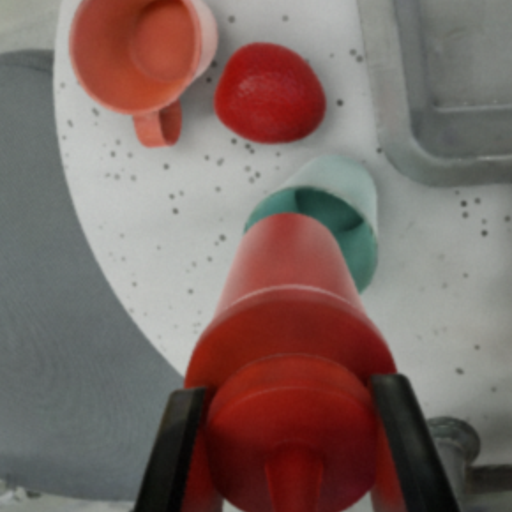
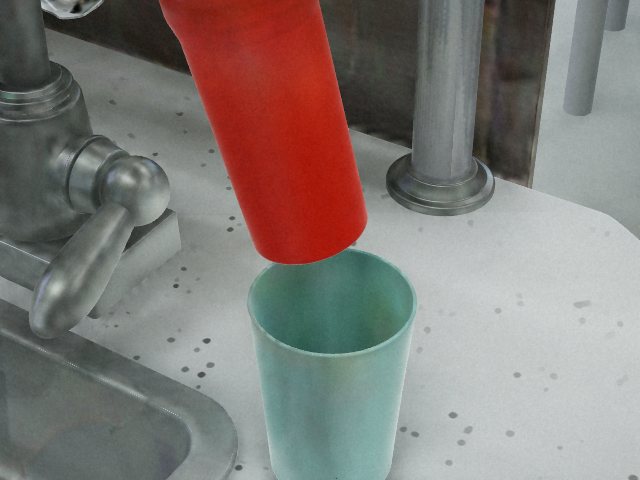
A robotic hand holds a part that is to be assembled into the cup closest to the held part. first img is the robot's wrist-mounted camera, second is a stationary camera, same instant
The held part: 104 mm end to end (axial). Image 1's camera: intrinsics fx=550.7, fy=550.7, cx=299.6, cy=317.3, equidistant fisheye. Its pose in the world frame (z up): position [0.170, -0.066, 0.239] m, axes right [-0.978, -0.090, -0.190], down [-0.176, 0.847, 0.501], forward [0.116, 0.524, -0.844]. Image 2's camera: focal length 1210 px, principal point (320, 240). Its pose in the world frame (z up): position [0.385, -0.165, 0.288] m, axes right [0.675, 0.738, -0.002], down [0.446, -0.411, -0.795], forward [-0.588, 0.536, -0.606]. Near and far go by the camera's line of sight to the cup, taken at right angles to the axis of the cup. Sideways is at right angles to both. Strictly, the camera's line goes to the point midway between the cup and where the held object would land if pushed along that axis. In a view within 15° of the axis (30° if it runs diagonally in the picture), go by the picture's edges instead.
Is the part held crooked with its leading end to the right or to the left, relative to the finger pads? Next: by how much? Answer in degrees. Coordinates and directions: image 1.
0 degrees

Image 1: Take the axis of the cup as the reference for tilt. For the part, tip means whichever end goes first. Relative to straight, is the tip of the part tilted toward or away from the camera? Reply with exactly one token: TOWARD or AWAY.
AWAY

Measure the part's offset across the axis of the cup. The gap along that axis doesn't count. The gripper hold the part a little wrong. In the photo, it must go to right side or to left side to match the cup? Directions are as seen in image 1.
Right side

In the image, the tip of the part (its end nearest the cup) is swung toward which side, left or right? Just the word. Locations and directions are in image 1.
left

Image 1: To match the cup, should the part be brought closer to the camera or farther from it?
Farther

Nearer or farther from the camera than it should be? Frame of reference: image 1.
nearer
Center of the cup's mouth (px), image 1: (308, 252)
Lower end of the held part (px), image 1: (288, 263)
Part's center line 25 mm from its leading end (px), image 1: (289, 295)
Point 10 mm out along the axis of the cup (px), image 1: (303, 264)
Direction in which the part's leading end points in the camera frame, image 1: [-0.03, -0.41, 0.91]
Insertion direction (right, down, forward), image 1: [0.19, -0.50, 0.84]
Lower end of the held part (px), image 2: (311, 232)
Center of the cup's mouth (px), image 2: (332, 298)
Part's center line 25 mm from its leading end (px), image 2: (288, 152)
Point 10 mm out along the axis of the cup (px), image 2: (332, 270)
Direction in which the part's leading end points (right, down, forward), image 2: [0.24, 0.81, 0.54]
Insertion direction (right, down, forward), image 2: [0.00, 0.80, 0.61]
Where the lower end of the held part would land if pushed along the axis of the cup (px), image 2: (312, 315)
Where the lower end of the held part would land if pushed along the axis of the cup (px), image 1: (306, 227)

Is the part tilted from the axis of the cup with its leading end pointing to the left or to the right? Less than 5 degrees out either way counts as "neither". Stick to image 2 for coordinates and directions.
Right

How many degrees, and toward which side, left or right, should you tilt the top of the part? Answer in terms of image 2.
14 degrees, right

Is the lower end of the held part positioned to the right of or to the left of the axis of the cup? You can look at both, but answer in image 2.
Left

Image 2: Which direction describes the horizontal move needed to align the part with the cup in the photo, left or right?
Right
